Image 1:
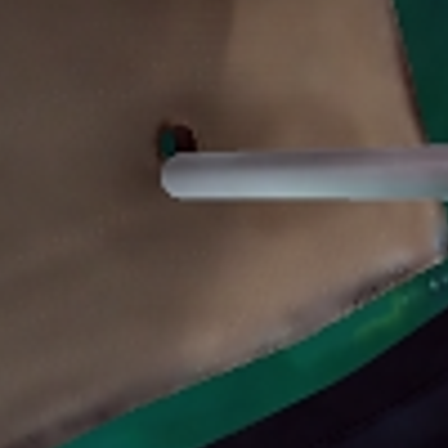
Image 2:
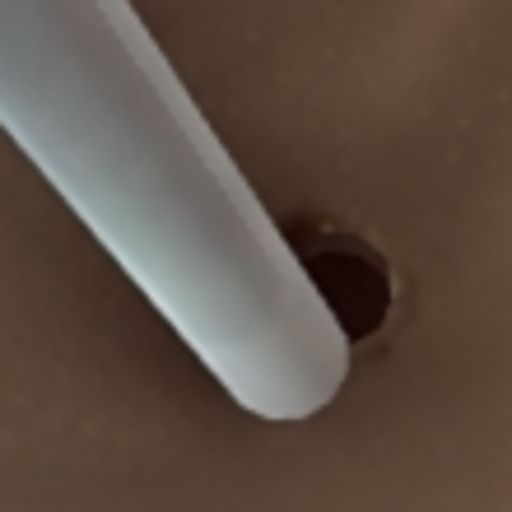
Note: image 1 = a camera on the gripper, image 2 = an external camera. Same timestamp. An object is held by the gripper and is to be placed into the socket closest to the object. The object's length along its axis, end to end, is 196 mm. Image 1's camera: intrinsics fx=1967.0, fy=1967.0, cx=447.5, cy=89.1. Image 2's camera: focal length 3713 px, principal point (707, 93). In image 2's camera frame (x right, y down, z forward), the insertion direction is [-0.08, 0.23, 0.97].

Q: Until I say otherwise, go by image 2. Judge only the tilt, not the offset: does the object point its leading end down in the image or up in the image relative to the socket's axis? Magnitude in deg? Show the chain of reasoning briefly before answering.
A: Leading end at (288, 361)
30 mm back along its center line: (142, 165)
If it were straight, that would be at (260, 200)
The difference has a component of 34.1 px up in the image
At about 32.59 px/mm, that's 34.1 / 32.59 = 1.0 mm
Its back end leans asin(1.0 / 30) = 2° that way, so its leading end points down in the image
Answer: down, 2°
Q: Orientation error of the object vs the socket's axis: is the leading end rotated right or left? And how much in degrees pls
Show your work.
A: Leading end at (288, 361)
30 mm back along its center line: (142, 165)
If it were straight, that would be at (260, 200)
The difference has a component of 119.4 px left
At about 33.55 px/mm, that's 119.4 / 33.55 = 3.6 mm
Its back end leans asin(3.6 / 30) = 7° that way, so its leading end points right
Answer: right, 7°
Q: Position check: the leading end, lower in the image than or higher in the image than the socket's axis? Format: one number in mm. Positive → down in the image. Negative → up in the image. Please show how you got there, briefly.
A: Leading end at (288, 361), socket at (333, 289)
Gap along the axis ≈ 0.8 mm
Pushed straight in, it lands at (289, 365)
Its miss has a component of 76.6 px down in the image
Scale that way ≈ 25.88 px/mm
Offset = 76.6 / 25.88 = 3.0 mm
Answer: +3.0
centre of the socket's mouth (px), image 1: (178, 145)
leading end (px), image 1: (177, 175)
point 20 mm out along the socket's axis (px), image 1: (289, 141)
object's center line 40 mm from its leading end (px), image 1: (376, 173)
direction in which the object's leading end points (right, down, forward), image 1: [-0.57, 0.04, 0.82]
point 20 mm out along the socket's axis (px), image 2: (323, 179)
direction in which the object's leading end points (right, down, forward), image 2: [0.04, 0.27, 0.96]
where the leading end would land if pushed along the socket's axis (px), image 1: (173, 175)
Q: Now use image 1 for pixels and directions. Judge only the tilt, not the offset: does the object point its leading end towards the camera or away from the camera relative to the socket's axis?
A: away
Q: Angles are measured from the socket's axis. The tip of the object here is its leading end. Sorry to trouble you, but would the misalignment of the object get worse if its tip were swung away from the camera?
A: Yes
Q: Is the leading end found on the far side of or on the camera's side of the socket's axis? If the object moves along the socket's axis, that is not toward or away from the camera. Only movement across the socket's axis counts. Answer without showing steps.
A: camera's side
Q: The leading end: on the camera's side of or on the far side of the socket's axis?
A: camera's side
